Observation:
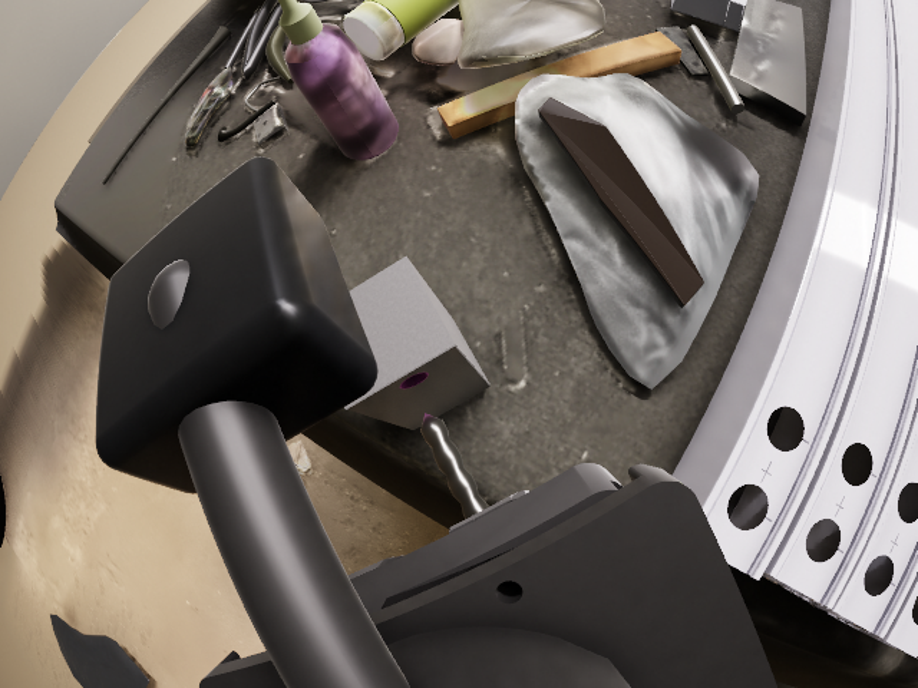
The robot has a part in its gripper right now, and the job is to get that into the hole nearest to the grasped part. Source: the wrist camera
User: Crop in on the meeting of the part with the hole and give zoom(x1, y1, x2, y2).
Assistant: zoom(350, 370, 500, 520)
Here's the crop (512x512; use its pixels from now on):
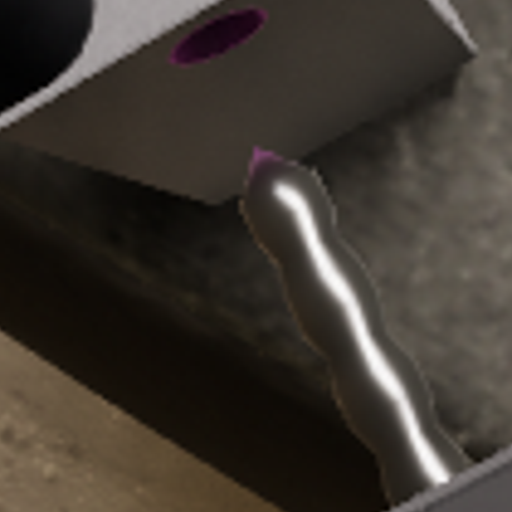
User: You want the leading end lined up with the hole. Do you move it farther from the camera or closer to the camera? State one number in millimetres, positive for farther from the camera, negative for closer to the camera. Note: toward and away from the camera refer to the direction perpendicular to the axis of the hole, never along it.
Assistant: 0
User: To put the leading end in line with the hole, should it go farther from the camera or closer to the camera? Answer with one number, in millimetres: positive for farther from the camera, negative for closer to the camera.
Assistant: 0
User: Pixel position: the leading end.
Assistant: x=255, y=147
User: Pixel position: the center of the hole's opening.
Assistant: x=218, y=37
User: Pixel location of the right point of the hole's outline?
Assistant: x=263, y=14
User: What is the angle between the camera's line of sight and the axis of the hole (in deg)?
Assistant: 71°
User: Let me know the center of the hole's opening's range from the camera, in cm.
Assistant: 18.7 cm
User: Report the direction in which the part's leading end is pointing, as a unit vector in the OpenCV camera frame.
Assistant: [-0.46, -0.81, 0.36]
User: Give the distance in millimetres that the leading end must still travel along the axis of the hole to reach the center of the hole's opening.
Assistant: 14 mm
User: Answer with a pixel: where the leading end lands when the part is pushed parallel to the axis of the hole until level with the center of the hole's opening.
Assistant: x=203, y=44
